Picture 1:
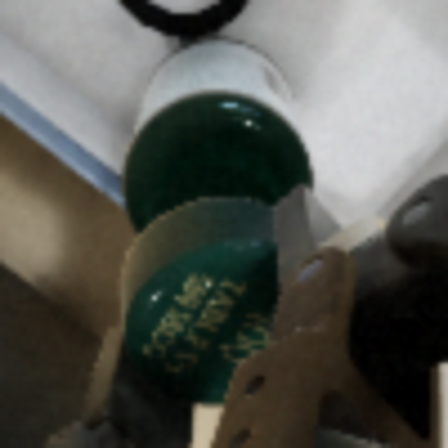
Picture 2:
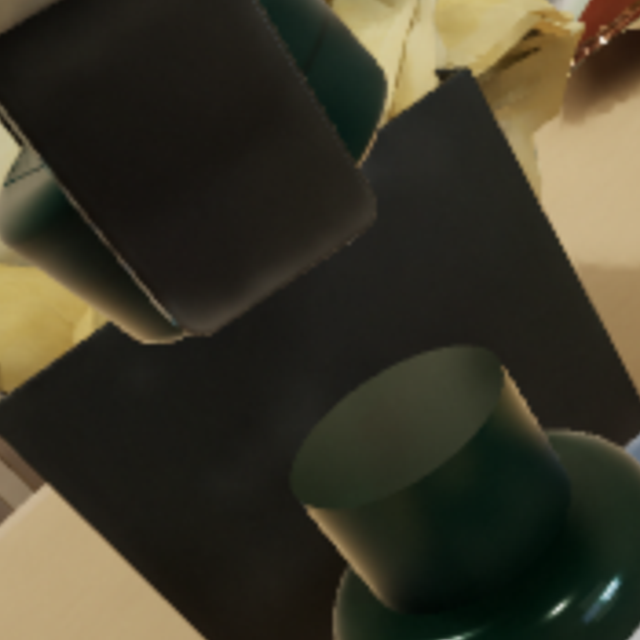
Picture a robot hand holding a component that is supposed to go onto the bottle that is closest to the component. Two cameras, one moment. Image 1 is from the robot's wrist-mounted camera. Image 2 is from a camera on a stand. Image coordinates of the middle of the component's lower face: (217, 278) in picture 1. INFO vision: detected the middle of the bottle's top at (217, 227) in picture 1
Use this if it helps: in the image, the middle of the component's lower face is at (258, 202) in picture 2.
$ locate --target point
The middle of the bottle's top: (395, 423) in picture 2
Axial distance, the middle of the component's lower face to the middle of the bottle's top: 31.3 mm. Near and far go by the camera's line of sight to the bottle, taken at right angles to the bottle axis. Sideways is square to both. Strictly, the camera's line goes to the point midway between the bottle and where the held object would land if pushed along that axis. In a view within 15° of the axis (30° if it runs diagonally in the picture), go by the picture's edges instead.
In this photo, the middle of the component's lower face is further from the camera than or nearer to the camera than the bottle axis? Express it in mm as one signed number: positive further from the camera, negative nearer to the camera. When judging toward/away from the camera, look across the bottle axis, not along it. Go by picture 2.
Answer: -1.1
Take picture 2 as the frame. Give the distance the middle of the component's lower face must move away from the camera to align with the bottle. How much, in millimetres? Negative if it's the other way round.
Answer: 1.1
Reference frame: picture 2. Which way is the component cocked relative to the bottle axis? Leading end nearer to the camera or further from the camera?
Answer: further
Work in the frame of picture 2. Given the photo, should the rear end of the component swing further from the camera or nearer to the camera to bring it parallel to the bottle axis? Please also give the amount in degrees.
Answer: further, 2 degrees
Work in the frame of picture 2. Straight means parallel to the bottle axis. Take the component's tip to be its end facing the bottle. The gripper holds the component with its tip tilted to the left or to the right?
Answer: The tip is tilted to the right.
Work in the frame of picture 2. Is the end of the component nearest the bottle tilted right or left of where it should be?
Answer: right
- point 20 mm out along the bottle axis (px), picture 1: (217, 263)
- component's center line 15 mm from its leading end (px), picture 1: (229, 325)
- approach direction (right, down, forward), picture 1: [-0.05, -0.43, 0.90]
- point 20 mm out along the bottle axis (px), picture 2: (304, 293)
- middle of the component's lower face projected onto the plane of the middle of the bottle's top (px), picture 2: (408, 419)
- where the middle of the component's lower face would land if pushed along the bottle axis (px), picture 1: (218, 220)
